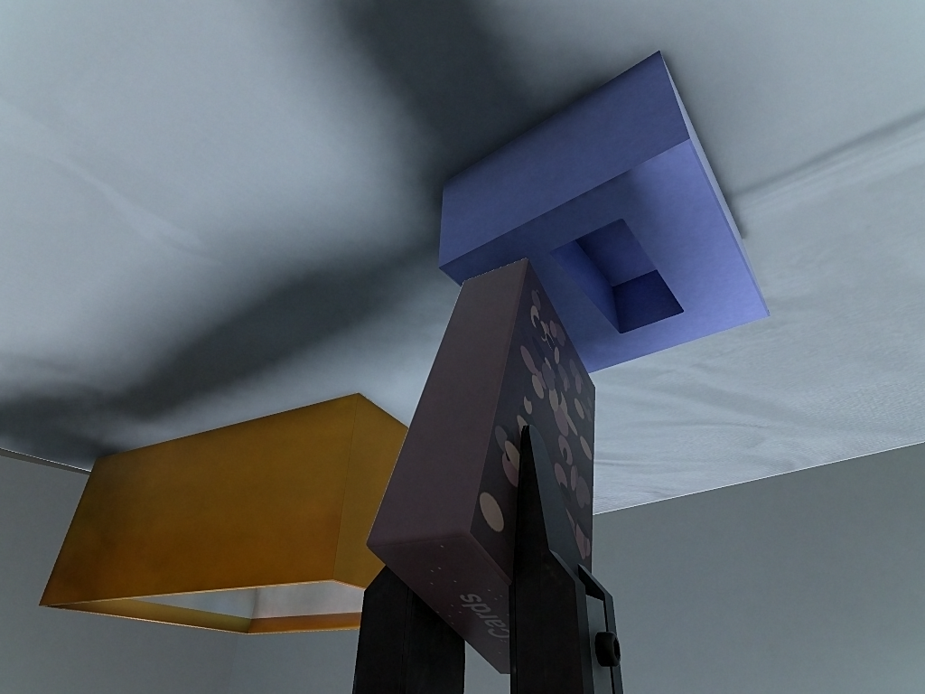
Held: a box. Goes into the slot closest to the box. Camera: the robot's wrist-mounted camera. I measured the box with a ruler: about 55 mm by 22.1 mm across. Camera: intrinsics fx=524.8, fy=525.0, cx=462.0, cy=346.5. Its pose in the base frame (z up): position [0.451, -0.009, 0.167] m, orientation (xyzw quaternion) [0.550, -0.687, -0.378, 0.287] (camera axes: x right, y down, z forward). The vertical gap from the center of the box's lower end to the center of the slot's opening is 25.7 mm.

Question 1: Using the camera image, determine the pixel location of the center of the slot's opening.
[621, 284]
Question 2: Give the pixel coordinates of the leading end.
[532, 336]
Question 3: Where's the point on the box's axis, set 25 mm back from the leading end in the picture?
[523, 390]
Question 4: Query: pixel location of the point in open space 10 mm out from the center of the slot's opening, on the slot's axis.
[625, 306]
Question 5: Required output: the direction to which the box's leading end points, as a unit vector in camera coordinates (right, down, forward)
[0.20, -0.63, 0.75]
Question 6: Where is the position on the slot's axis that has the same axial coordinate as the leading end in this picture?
[632, 344]
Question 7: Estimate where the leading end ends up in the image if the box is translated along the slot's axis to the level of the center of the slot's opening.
[528, 276]
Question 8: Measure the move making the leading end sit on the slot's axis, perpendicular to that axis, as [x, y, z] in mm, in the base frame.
[-10.9, -31.4, 0.0]
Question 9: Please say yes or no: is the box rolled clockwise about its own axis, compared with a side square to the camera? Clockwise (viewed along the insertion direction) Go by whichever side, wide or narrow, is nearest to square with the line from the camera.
No
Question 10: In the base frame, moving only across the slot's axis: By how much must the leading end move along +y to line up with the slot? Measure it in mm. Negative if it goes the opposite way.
-31.4
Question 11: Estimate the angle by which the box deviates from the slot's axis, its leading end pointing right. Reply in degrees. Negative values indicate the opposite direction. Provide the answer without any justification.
6
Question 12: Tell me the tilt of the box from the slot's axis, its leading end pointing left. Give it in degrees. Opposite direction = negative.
-6
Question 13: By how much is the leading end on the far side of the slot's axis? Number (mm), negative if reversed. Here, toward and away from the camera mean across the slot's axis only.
-11.6
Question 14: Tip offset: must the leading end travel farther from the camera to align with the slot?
Yes
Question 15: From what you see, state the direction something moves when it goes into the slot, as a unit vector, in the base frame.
[0.00, 0.00, -1.00]
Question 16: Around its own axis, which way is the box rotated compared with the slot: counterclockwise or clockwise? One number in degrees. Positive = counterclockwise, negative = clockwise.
-6
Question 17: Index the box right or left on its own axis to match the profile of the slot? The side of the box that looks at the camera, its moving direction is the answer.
Left
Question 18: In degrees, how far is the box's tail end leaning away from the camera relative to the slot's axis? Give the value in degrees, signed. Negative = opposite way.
-18
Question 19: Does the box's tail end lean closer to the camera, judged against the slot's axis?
Yes
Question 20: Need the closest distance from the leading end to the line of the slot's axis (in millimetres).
33.3
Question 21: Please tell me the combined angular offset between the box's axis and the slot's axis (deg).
19
